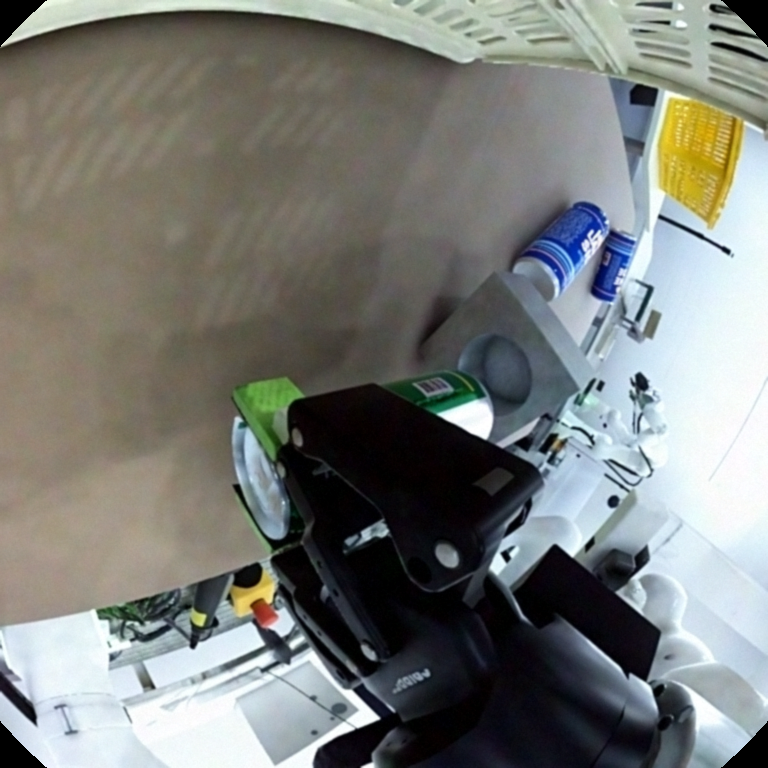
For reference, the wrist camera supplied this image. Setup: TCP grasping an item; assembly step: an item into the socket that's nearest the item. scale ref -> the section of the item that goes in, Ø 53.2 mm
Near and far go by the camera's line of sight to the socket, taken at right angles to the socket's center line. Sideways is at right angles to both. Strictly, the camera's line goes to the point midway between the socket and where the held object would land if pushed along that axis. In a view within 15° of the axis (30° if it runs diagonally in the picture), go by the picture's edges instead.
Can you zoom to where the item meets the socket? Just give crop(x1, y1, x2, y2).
crop(160, 160, 600, 600)
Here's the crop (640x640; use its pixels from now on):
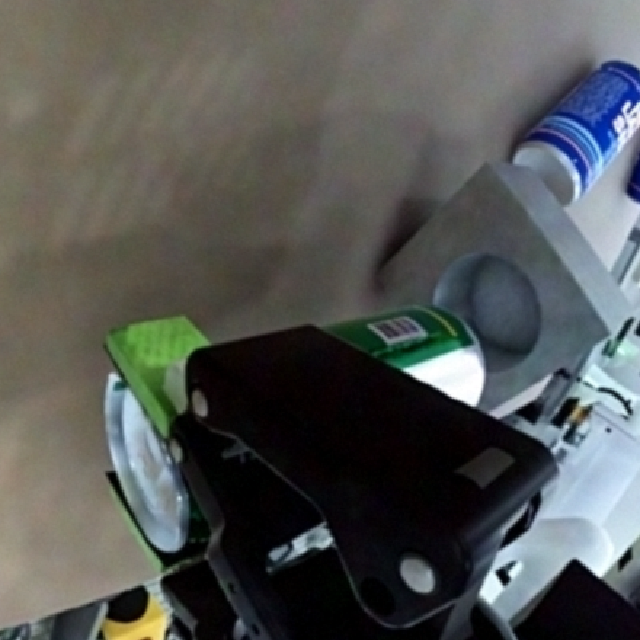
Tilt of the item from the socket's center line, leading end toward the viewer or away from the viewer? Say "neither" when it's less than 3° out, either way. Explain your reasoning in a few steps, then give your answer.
If it were straight, the item would be seen about 37° from end-on
It's seen about 39° from end-on
Its tail end leans 39 - 37 = 2° away from the viewer, so its leading end points toward the viewer
Answer: neither
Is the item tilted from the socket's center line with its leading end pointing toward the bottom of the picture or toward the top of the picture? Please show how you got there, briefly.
Leading end at [438, 363]
50 mm back along its center line: [355, 392]
If it were straight, that would be at [361, 399]
The difference has a component of 8.5 px toward the top of the picture
At about 2.78 px/mm, that's 8.5 / 2.78 = 3.1 mm
Its tail end leans asin(3.1 / 50) = 4° that way, so its leading end points toward the bottom of the picture
Answer: down
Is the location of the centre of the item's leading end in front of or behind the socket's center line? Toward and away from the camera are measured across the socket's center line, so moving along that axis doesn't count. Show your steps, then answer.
Leading end at [438, 363], socket at [484, 313]
Gap along the axis ≈ 31.8 mm
Pushed straight in, it lands at [474, 346]
Its miss has a component of 22.0 px away from the viewer
Scale that way ≈ 1.8 px/mm
Offset = 22.0 / 1.8 = 12.2 mm
Answer: behind
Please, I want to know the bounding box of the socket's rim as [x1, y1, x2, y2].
[433, 252, 540, 373]
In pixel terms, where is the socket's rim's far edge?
[439, 334]
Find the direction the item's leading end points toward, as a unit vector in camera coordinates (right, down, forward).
[0.75, -0.16, 0.64]
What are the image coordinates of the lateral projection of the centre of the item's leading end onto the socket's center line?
[448, 327]
